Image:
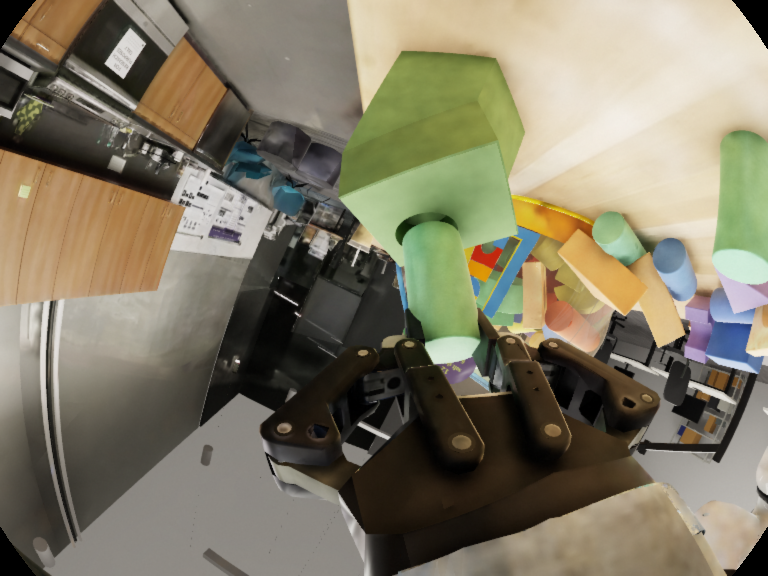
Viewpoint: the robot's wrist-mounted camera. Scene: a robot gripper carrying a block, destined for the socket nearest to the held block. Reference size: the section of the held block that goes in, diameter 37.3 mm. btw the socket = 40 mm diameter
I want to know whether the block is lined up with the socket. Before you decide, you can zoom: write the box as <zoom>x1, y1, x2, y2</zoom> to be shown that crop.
<zoom>320, 210, 550, 440</zoom>
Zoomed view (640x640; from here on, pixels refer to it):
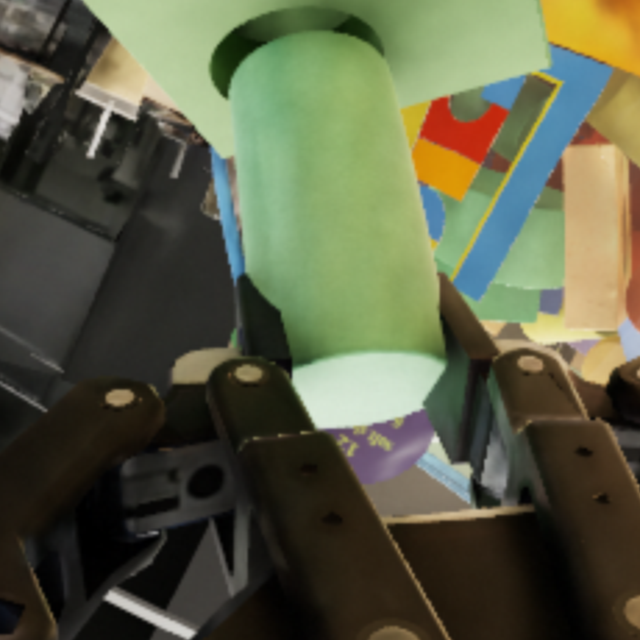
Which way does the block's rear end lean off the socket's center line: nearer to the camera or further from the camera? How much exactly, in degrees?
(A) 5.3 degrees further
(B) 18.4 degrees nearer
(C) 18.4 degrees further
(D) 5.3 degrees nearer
D
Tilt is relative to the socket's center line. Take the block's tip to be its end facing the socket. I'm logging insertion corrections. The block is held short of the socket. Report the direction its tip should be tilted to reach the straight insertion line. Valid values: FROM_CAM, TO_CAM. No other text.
TO_CAM
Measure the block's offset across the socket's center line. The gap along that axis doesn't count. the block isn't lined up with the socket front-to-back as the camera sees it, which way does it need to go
forward, toward the camera
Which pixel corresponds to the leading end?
(310, 87)
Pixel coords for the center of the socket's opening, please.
(297, 65)
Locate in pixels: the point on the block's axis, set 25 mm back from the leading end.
(323, 177)
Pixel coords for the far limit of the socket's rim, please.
(304, 114)
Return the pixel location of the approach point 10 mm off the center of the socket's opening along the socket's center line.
(302, 101)
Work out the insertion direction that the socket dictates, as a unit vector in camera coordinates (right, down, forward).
[-0.03, -0.88, 0.47]
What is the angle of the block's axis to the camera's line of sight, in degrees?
48.6
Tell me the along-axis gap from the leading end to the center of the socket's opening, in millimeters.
5.0
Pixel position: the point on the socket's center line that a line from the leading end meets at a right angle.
(299, 83)
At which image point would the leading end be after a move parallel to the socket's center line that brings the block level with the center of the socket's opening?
(307, 70)
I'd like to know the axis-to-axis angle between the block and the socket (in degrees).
5.3
